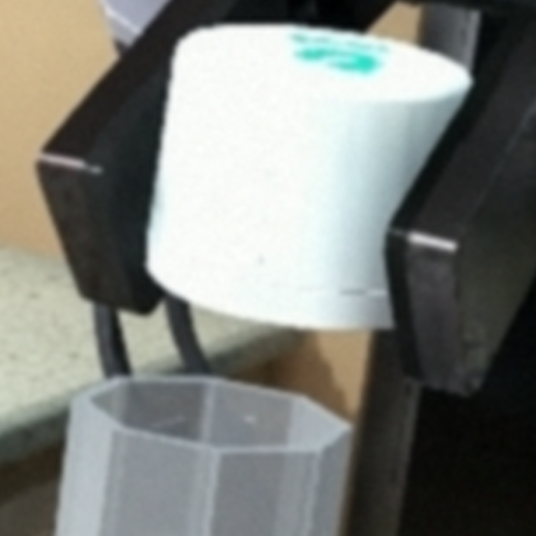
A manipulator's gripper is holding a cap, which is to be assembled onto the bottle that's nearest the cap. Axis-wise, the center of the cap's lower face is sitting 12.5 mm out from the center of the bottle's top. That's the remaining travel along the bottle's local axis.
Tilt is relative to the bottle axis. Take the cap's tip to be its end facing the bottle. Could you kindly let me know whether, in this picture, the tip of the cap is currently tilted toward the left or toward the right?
The tip is tilted toward the right.

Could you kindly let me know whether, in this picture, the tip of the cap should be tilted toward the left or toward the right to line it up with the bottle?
The tip should be tilted toward the left.

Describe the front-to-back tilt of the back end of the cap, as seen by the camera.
Leaning toward the camera

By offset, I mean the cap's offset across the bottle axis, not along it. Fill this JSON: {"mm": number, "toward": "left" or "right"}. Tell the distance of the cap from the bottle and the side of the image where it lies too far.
{"mm": 7, "toward": "right"}

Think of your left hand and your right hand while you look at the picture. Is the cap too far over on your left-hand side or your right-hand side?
It's too far over on the right-hand side.

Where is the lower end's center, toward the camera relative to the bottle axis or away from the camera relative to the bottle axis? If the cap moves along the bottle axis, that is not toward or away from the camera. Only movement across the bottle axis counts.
away

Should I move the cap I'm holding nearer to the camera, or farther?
I should move it nearer.

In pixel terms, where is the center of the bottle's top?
(214, 411)

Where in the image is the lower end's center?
(306, 276)

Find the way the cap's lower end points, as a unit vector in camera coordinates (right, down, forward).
[-0.15, 0.94, 0.31]

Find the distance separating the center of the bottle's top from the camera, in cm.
19.0 cm

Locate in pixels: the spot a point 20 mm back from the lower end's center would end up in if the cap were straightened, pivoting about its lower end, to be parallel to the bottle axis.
(334, 86)

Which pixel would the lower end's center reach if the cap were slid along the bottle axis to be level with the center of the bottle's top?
(289, 391)
